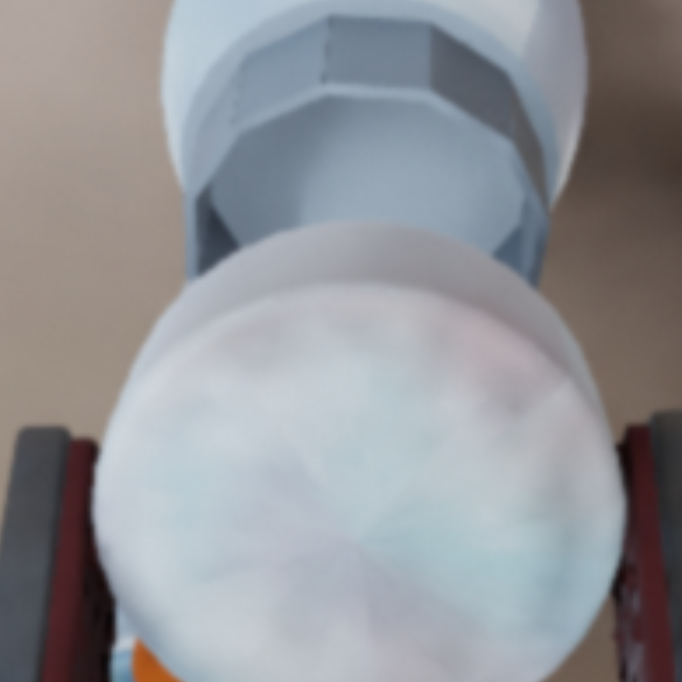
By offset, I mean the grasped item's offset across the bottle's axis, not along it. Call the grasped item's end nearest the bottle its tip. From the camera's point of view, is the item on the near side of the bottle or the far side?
The far side.
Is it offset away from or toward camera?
Away
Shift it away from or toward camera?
Toward
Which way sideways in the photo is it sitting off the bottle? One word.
right
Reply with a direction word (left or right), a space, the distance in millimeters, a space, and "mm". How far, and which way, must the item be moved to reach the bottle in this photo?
left 1.0 mm
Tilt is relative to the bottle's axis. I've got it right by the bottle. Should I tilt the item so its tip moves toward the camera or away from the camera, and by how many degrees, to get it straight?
Tip toward the camera, 17°
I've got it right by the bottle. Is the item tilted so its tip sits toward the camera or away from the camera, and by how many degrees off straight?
Tip away from the camera, 17°
